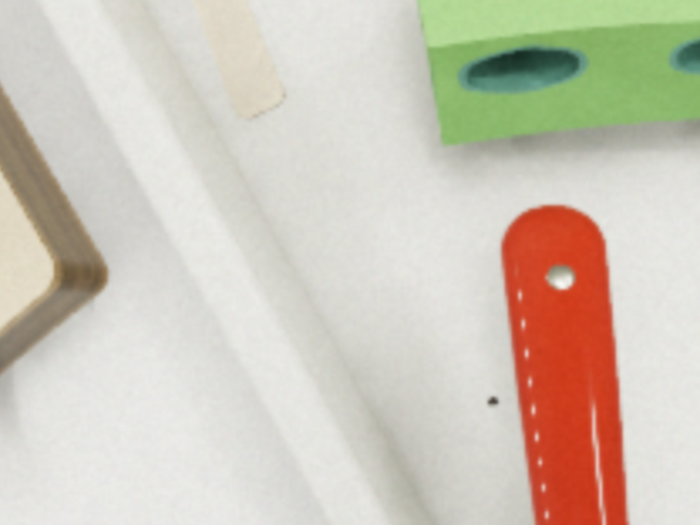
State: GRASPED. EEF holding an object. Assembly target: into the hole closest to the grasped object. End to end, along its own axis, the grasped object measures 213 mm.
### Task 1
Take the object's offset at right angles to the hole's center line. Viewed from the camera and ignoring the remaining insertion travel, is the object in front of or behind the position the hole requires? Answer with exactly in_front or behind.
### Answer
behind
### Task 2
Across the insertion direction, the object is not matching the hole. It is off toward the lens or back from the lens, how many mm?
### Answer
Back from the lens, 12.3 mm.
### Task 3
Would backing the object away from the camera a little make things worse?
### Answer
Yes
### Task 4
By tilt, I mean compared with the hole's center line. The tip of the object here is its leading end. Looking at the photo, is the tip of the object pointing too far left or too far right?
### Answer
It's pointing too far right.
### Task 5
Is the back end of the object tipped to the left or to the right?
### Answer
left
